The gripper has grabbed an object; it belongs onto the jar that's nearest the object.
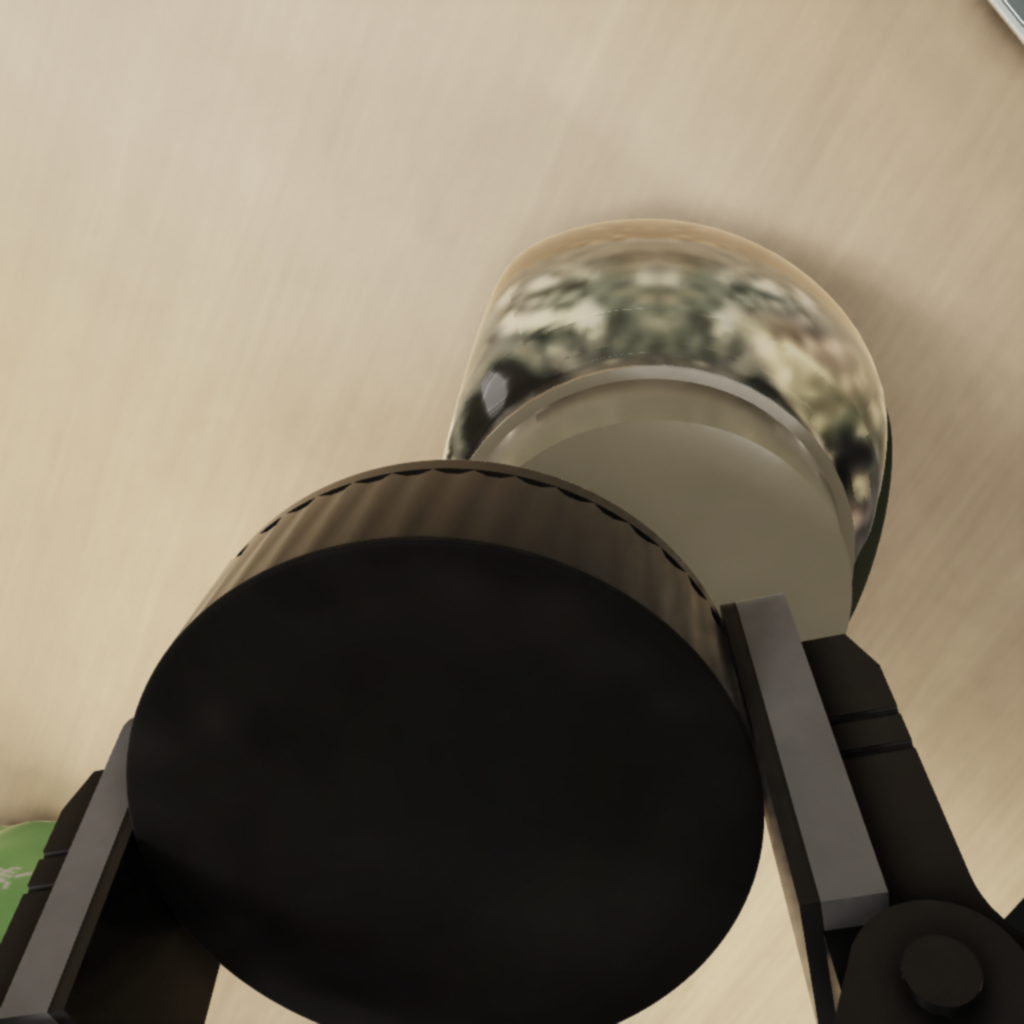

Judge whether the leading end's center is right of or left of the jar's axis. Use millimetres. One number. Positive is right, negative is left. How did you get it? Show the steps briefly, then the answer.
Leading end at (463, 715), jar at (649, 609)
Gap along the axis ≈ 25.6 mm
Pushed straight on, it lands at (483, 608)
Its miss has a component of 165.4 px left
Scale that way ≈ 7.17 px/mm
Offset = 165.4 / 7.17 = 23.1 mm
=> -23.1

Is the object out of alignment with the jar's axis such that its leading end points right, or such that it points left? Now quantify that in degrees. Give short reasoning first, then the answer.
Leading end at (463, 715)
10 mm back along its center line: (453, 769)
If it were straight, that would be at (453, 769)
The difference has a component of 0.1 px left
At about 9.32 px/mm, that's 0.1 / 9.32 = 0.0 mm
Its tail end leans asin(0.0 / 10) = 0° that way
=> 0 deg

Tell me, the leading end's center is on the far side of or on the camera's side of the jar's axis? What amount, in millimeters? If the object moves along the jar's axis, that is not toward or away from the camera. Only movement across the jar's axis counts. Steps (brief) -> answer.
Leading end at (463, 715), jar at (649, 609)
Gap along the axis ≈ 25.6 mm
Pushed straight on, it lands at (483, 608)
Its miss has a component of 4.4 px away from the camera
Scale that way ≈ 6.31 px/mm
Offset = 4.4 / 6.31 = 0.7 mm
=> Far side, 0.7 mm

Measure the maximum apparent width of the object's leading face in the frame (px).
547 px

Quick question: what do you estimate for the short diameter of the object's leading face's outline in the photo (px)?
457 px

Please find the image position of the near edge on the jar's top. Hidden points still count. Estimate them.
(661, 418)

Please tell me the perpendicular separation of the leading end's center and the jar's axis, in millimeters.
23.1 mm
